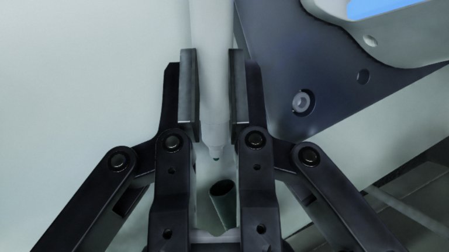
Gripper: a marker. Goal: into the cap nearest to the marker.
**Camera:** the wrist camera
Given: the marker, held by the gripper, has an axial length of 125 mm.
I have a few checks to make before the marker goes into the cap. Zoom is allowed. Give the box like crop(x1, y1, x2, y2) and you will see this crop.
crop(170, 110, 270, 210)
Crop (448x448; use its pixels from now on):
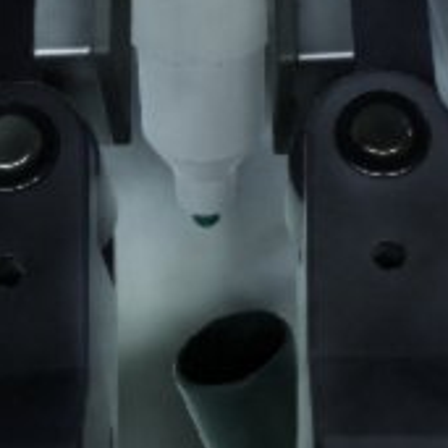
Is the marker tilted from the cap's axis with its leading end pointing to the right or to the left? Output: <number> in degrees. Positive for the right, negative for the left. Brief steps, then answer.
Leading end at [206, 223]
30 mm back along its center line: [201, 27]
If it were straight, that would be at [121, 18]
The difference has a component of 67.8 px to the right
At about 8.41 px/mm, that's 67.8 / 8.41 = 8.1 mm
Its rear end leans asin(8.1 / 30) = 16° that way, so its leading end points to the left
=> -16
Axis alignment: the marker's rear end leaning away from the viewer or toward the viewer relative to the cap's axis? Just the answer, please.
Toward
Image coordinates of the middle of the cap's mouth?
[231, 347]
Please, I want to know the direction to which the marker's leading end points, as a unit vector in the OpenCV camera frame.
[0.00, 0.83, 0.56]
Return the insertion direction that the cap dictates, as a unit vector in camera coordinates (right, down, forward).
[0.33, 0.87, 0.36]
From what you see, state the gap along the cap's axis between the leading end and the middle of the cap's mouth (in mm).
17.9 mm
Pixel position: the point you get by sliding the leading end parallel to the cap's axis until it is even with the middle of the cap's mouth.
[252, 332]
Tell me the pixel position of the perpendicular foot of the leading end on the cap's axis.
[185, 237]
